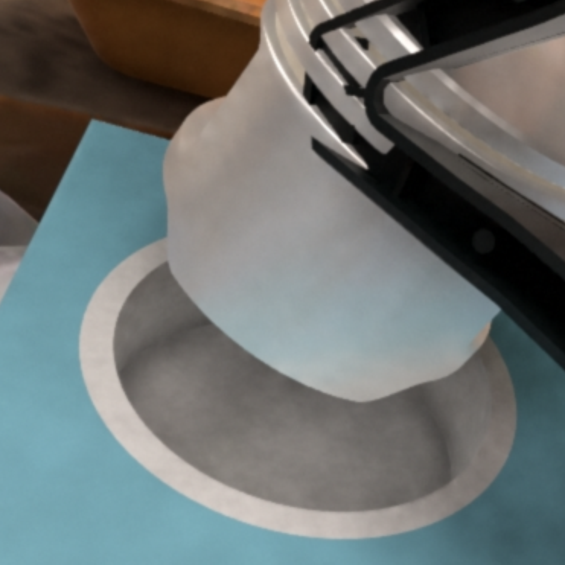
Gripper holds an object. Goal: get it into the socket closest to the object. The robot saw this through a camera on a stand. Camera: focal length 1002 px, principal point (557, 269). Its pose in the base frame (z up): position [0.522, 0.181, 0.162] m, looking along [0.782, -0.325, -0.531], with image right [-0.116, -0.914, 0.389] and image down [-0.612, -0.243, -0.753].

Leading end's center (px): (316, 263)
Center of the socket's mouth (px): (316, 358)
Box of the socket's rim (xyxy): [113, 239, 491, 511]
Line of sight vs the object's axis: 58 deg
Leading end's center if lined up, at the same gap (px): (334, 309)
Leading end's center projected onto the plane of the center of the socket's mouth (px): (299, 312)

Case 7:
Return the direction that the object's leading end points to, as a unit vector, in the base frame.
[-0.02, 0.29, -0.96]

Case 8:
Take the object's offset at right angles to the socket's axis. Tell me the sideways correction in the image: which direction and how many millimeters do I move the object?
Right, 5 mm

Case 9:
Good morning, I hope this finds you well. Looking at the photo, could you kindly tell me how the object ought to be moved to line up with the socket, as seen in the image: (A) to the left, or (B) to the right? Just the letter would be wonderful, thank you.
B

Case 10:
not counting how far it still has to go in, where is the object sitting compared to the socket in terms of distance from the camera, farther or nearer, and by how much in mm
farther, 9 mm

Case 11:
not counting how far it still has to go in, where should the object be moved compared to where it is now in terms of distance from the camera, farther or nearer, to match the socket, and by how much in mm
nearer, 9 mm

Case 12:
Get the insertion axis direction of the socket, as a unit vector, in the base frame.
[0.00, 0.00, -1.00]

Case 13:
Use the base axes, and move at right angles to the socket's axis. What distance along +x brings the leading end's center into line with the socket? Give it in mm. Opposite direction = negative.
-10

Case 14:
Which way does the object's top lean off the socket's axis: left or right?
Right

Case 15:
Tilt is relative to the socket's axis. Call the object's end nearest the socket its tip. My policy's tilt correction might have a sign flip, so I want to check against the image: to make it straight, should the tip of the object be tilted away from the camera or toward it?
The tip should be tilted away from the camera.

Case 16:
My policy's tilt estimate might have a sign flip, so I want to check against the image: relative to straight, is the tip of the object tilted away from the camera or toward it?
The tip is tilted toward the camera.

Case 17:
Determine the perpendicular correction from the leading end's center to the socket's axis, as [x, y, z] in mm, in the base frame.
[-9.8, -3.4, 0.0]
